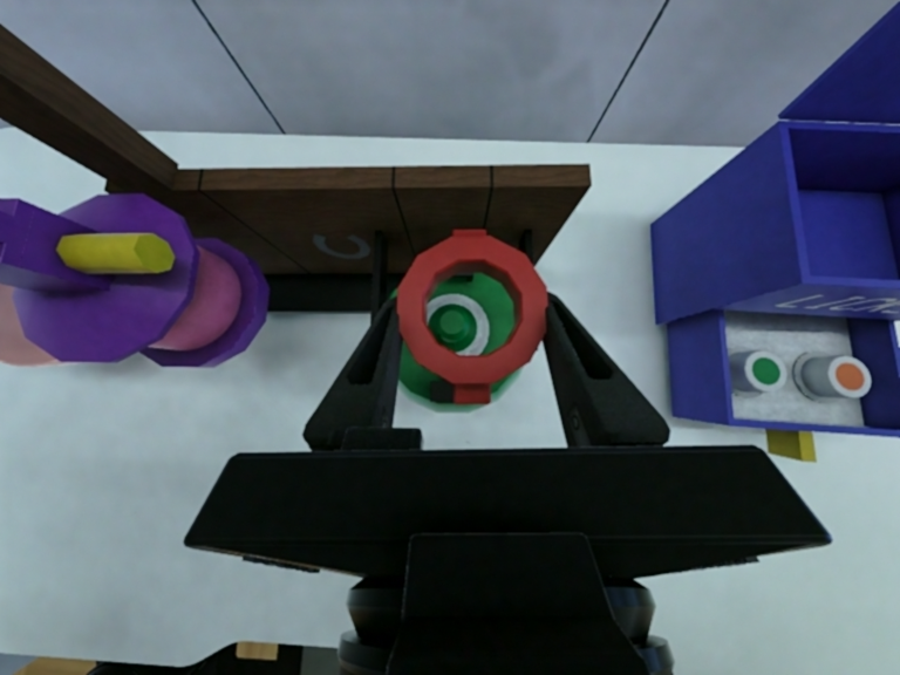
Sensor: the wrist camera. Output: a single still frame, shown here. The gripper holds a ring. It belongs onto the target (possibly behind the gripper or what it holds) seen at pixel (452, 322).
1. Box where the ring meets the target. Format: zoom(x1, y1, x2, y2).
zoom(350, 190, 610, 450)
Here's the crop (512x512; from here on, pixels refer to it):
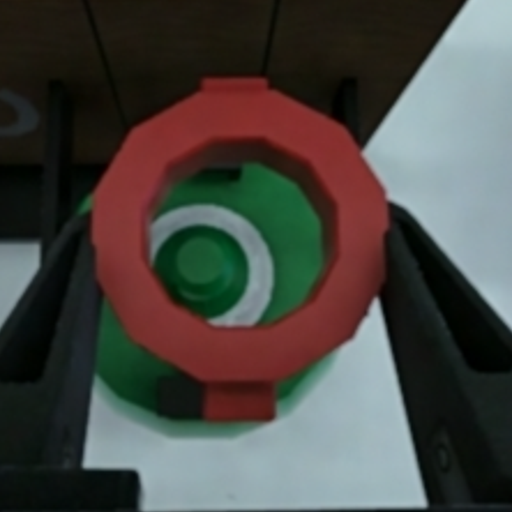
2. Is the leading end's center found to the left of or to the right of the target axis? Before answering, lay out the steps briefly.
Leading end at (235, 245), target at (200, 260)
Gap along the axis ≈ 32.3 mm
Pushed straight on, it lands at (229, 272)
Its miss has a component of 28.9 px to the right
Scale that way ≈ 3.4 px/mm
Offset = 28.9 / 3.4 = 8.5 mm
So: right
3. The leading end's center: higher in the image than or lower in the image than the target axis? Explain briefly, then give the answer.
Leading end at (235, 245), target at (200, 260)
Gap along the axis ≈ 32.3 mm
Pushed straight on, it lands at (229, 272)
Its miss has a component of 11.8 px toward the bottom of the picture
Scale that way ≈ 3.33 px/mm
Offset = 11.8 / 3.33 = 3.5 mm
So: lower
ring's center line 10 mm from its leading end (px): (238, 234)
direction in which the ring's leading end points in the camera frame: [0.02, 0.14, 0.99]
